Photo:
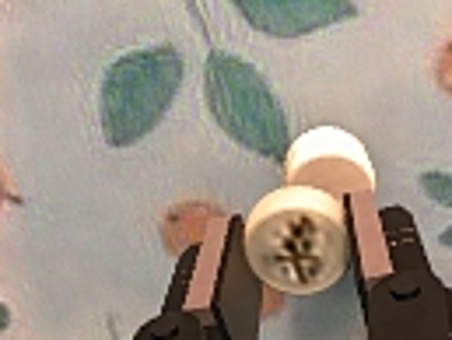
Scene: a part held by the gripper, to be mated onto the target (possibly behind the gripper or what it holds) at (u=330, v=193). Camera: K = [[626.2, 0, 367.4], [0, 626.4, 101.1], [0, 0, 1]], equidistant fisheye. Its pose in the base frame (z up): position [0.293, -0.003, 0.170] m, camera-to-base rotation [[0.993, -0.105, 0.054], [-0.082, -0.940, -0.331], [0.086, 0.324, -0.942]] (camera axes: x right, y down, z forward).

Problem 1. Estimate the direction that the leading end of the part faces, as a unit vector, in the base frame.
[0.00, -0.03, -1.00]

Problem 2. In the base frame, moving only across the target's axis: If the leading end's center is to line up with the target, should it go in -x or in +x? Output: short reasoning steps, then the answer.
Move right ≈ 7.8 mm, along [1.00, -0.10, 0.00]
Move away from the camera ≈ 2.3 mm, along [-0.10, -1.00, 0.00]
x: 7.8 × 1.0 + 2.3 × -0.1 = 7.6 mm
Final answer: +x

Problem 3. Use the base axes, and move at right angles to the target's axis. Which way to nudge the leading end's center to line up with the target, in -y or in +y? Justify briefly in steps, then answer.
Move right ≈ 7.8 mm, along [1.00, -0.10, 0.00]
Move away from the camera ≈ 2.3 mm, along [-0.10, -1.00, 0.00]
y: 7.8 × -0.1 + 2.3 × -1.0 = -3.1 mm
Final answer: -y

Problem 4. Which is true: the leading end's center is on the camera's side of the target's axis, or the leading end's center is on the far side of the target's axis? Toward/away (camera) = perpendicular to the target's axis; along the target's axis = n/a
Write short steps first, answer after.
Leading end at (299, 230), target at (330, 193)
Gap along the axis ≈ 23.2 mm
Pushed straight on, it lands at (300, 186)
Its miss has a component of 7.6 px towards the camera
Scale that way ≈ 3.35 px/mm
Offset = 7.6 / 3.35 = 2.3 mm
Final answer: camera's side

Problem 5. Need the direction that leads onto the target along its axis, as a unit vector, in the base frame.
[0.00, 0.00, -1.00]

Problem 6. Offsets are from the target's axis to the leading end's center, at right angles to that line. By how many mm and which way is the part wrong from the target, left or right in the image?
7.8 mm left

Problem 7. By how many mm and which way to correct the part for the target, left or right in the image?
7.8 mm right

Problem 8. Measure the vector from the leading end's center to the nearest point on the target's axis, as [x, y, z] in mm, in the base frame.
[7.6, -3.0, 0.0]
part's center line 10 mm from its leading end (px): (298, 253)
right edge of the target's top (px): (375, 192)
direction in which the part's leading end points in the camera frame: [-0.08, -0.29, 0.95]
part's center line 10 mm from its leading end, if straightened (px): (299, 254)
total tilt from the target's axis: 2°
